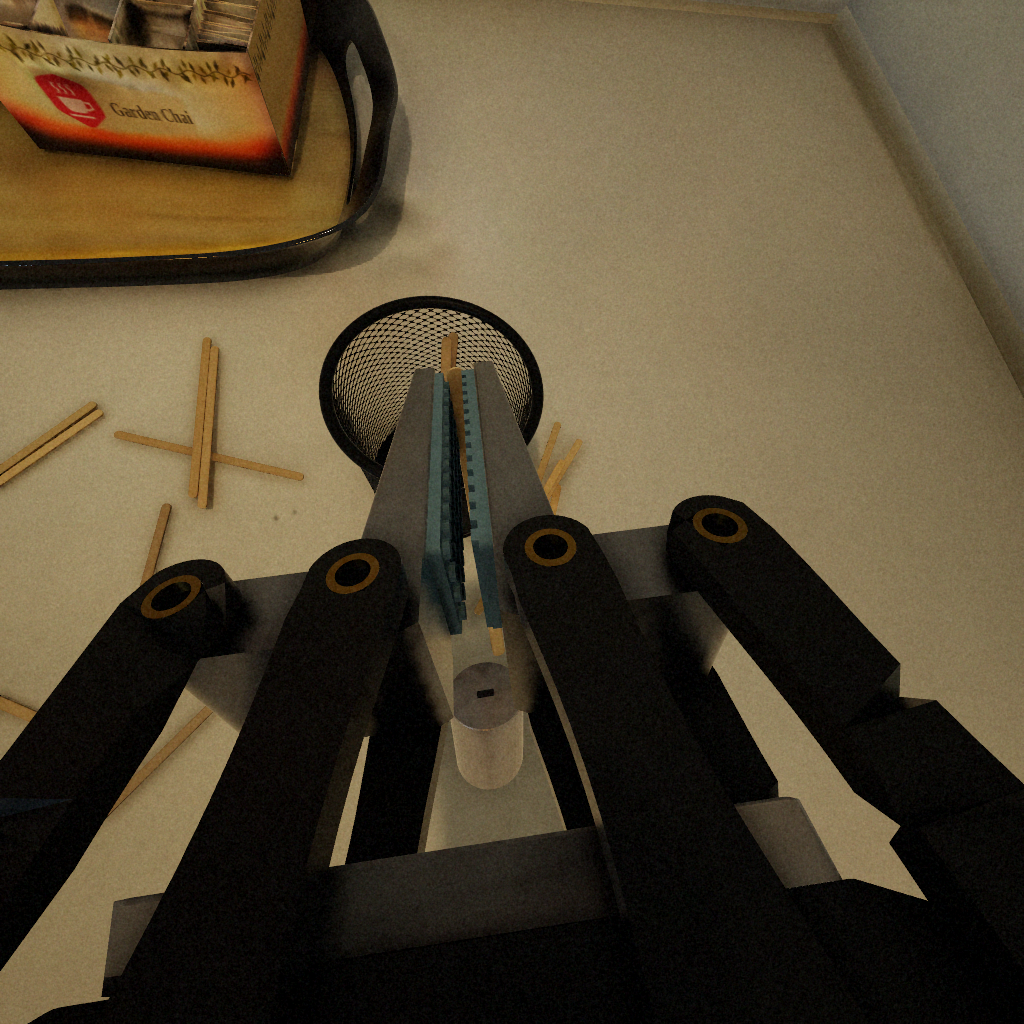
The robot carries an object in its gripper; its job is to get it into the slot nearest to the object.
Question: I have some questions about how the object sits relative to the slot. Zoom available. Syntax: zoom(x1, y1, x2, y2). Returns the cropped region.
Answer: zoom(440, 610, 540, 710)
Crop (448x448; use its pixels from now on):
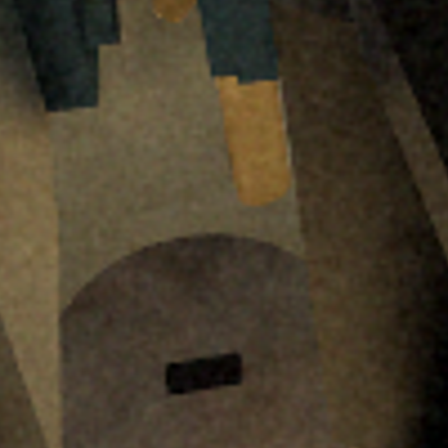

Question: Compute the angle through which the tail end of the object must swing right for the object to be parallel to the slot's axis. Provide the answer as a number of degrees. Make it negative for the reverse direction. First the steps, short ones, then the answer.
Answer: Leading end at (264, 199)
10 mm back along its center line: (253, 123)
If it were straight, that would be at (261, 120)
The difference has a component of 8.8 px left
At about 11.99 px/mm, that's 8.8 / 11.99 = 0.7 mm
Its tail end leans asin(0.7 / 10) = 4° that way, so its leading end points right
Answer: 4

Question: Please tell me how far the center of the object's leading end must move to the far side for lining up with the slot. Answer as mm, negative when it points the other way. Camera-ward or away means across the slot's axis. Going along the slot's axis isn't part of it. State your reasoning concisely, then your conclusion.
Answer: Leading end at (264, 199), slot at (204, 373)
Gap along the axis ≈ 12.5 mm
Pushed straight in, it lands at (268, 290)
Its miss has a component of 78.0 px to the far side
Scale that way ≈ 9.97 px/mm
Offset = 78.0 / 9.97 = 7.8 mm
Answer: -7.8

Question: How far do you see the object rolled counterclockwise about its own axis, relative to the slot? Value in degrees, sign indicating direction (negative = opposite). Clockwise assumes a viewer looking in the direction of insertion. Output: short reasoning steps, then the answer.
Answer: Across its leading end, its midline runs from (239, 206) to (290, 191)
Matched to the slot, that would run from (238, 204) to (290, 193)
So it's rolled about 6° counterclockwise
Answer: 6

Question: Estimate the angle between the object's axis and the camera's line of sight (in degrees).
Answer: 38 deg

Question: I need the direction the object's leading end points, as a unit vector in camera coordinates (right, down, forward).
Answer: [0.08, 0.82, 0.56]

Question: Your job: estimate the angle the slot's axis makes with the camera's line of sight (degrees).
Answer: 34 deg
